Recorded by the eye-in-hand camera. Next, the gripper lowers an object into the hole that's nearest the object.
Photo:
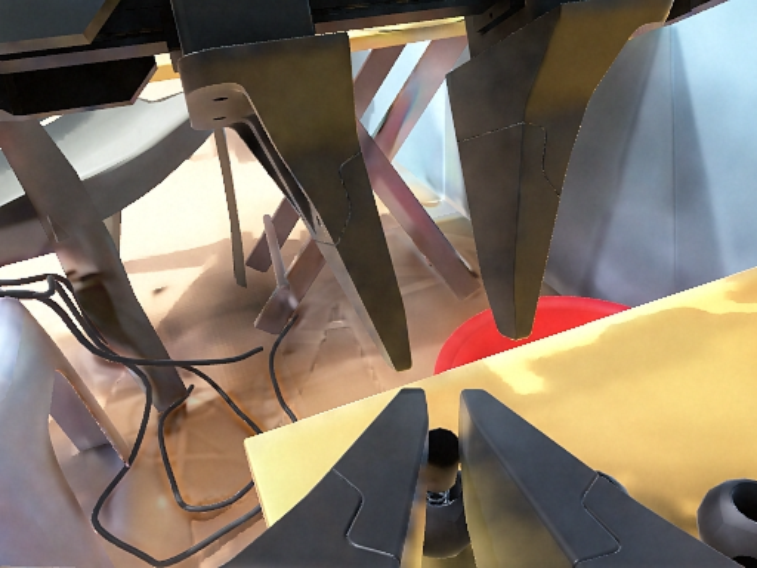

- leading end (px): (436, 474)
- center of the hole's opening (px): (436, 485)
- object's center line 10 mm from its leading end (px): (439, 452)
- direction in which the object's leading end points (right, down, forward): [0.01, 0.62, 0.78]
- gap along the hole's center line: 3.0 mm
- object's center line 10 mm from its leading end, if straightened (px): (434, 437)
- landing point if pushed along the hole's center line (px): (436, 484)

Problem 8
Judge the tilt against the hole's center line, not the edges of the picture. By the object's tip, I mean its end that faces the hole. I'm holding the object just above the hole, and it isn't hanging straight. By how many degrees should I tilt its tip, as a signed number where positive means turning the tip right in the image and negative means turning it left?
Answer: 5°

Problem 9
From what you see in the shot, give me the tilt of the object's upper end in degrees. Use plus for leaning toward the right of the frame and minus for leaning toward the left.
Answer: 5°

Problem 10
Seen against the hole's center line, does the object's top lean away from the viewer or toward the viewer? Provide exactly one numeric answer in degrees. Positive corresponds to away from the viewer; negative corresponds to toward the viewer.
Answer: -19

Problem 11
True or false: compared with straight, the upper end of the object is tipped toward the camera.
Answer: True
